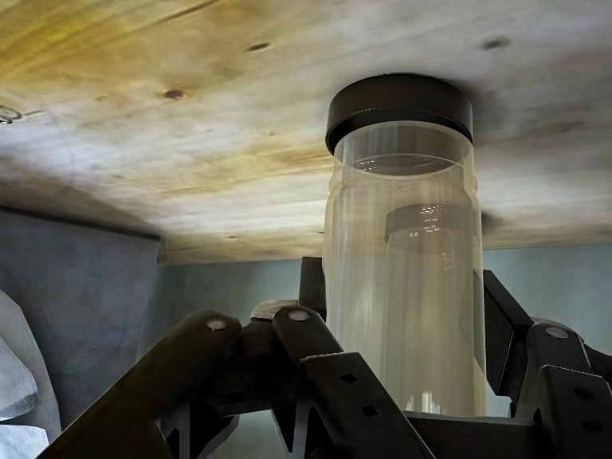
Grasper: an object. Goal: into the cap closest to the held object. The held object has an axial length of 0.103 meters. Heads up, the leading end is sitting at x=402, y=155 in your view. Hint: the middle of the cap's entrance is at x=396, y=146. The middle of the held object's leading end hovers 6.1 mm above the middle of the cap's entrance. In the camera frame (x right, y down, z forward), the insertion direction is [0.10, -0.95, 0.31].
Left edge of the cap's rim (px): x=328, y=144
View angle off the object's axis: 63°
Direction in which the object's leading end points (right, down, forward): [0.07, -0.95, 0.31]
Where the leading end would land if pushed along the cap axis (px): x=402, y=138
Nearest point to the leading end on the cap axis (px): x=395, y=162
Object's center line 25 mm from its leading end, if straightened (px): x=398, y=227
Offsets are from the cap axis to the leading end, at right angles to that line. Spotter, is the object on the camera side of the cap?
Yes
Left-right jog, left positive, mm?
1.9 mm
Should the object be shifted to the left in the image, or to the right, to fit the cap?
It should be shifted to the left.
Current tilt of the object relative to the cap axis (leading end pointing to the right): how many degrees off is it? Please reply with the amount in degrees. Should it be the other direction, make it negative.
-2
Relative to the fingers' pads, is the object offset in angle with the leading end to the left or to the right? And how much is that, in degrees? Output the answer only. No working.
1° right
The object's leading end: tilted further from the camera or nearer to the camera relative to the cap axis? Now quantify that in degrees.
0°
